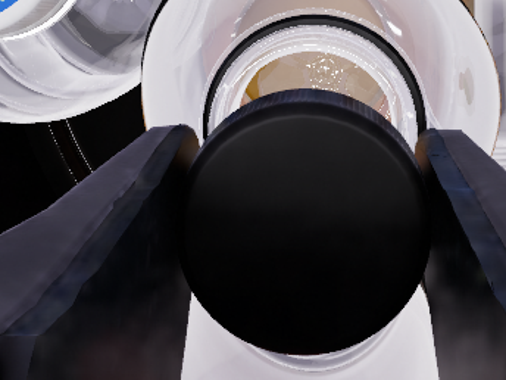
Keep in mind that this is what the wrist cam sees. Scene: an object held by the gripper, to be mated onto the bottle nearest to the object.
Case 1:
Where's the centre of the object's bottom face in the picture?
[305, 208]
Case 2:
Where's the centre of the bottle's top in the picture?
[311, 136]
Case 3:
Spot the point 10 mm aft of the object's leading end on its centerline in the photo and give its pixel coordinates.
[303, 229]
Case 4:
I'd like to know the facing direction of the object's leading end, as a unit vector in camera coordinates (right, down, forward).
[0.00, -0.07, 1.00]
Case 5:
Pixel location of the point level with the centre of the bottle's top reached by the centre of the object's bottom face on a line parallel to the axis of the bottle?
[306, 203]
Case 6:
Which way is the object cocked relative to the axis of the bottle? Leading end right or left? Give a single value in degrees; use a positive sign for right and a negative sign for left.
0
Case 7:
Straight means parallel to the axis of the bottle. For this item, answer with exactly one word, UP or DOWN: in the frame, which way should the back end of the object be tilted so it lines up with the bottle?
UP
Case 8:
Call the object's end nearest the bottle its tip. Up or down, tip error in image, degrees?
Up 3°
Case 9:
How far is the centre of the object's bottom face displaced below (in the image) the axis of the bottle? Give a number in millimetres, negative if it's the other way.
+8
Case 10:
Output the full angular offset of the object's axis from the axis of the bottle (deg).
3
